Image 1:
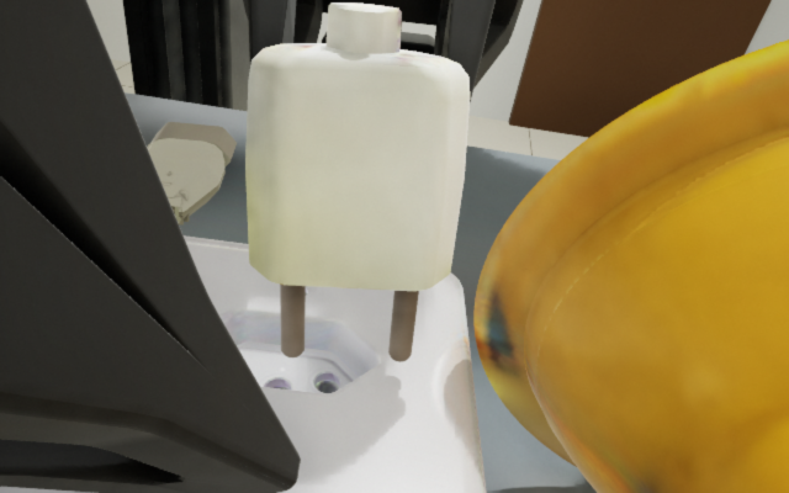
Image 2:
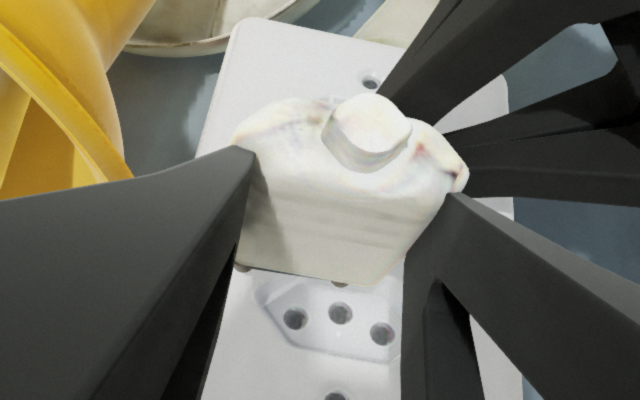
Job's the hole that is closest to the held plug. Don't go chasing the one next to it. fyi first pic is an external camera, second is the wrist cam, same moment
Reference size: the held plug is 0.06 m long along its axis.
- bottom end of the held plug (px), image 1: [346, 355]
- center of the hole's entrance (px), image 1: [282, 347]
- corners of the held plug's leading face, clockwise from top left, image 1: [283, 346], [408, 351], [410, 365], [280, 361]
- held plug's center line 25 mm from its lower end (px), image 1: [352, 235]
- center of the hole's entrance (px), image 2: [346, 310]
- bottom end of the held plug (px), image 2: [291, 271]
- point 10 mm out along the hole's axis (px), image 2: [356, 290]
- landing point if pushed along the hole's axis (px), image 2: [288, 280]
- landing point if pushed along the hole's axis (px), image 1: [344, 371]
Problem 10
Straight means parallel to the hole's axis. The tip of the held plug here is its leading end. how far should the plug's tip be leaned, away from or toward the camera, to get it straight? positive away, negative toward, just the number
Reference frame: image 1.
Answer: +8°
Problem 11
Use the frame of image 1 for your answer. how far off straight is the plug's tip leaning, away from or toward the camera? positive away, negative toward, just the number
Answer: -8°
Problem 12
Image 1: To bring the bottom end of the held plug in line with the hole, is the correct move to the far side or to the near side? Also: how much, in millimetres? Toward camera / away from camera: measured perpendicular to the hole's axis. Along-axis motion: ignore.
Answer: 5.3 mm to the far side
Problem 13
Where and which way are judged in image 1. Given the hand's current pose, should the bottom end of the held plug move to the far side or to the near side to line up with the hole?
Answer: far side
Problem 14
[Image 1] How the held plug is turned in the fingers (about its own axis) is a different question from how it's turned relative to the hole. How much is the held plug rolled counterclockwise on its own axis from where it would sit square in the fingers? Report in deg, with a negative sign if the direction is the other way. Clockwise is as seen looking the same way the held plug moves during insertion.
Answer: +3
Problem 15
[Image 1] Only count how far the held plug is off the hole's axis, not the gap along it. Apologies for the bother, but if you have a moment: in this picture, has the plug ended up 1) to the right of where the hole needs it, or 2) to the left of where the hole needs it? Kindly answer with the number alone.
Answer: 1
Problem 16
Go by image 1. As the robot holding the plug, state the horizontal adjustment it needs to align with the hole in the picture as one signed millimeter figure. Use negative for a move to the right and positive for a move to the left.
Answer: +12.2 mm
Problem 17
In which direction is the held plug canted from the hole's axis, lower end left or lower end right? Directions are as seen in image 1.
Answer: right
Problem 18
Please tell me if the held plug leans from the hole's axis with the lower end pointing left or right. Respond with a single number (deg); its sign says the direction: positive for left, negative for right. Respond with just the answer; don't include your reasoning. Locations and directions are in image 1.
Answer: -3
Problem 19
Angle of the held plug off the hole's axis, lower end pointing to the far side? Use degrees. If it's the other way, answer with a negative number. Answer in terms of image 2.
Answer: +7
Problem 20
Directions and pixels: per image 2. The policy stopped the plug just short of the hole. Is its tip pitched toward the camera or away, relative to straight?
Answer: Its tip is pitched away from the camera.
